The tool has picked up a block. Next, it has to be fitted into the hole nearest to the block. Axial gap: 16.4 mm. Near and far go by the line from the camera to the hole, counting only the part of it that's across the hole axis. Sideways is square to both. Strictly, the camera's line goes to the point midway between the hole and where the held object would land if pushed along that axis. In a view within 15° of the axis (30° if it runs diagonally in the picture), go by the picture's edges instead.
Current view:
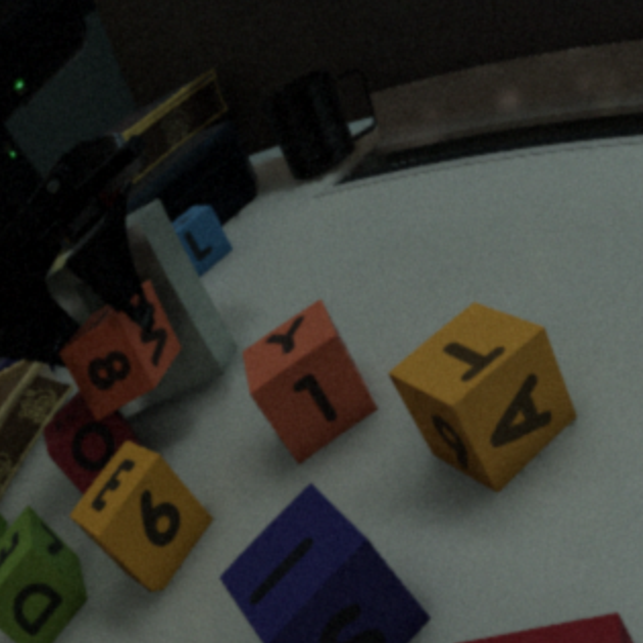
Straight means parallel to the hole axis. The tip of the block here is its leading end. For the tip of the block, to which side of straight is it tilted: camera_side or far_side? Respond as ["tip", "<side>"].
["tip", "far_side"]

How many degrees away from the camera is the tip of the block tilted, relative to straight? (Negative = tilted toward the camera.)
11.0°

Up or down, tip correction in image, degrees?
Up 4.2°

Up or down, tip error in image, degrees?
Down 4.2°

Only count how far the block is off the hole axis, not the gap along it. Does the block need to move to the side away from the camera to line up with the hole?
Yes

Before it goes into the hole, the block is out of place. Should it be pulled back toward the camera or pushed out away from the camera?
Pushed out
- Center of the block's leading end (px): (136, 330)
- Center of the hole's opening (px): (117, 303)
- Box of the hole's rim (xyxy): [74, 256, 161, 346]
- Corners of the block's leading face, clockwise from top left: (92, 314), (149, 279), (182, 348), (125, 379)
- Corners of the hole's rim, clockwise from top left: (74, 287), (125, 256), (161, 319), (110, 346)
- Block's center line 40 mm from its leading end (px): (111, 362)
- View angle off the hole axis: 44.2°
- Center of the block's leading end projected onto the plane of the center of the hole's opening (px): (146, 314)
